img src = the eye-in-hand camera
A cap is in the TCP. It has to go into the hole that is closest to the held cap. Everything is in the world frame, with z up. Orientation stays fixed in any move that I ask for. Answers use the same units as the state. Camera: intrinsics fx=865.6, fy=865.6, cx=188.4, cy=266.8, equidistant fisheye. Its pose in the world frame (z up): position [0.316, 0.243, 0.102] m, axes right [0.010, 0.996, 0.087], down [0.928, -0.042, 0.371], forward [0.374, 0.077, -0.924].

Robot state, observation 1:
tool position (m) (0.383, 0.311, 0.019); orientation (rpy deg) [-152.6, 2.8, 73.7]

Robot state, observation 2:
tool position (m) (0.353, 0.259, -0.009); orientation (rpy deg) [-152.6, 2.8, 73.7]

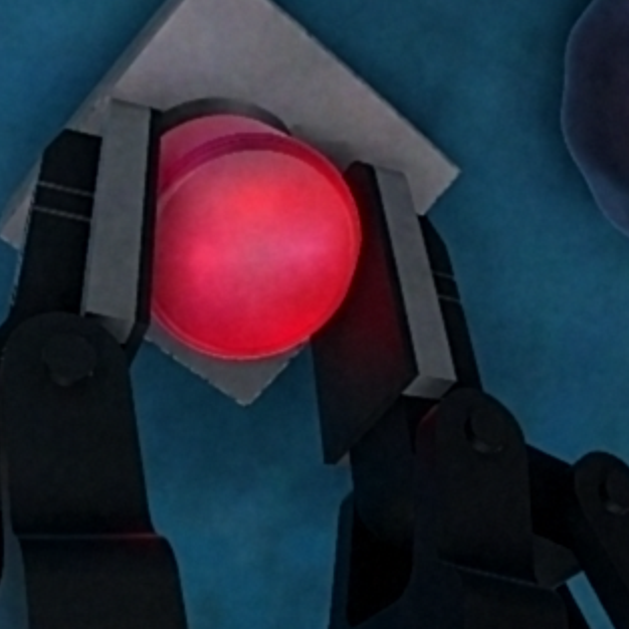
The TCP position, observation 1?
(0.383, 0.311, 0.019)
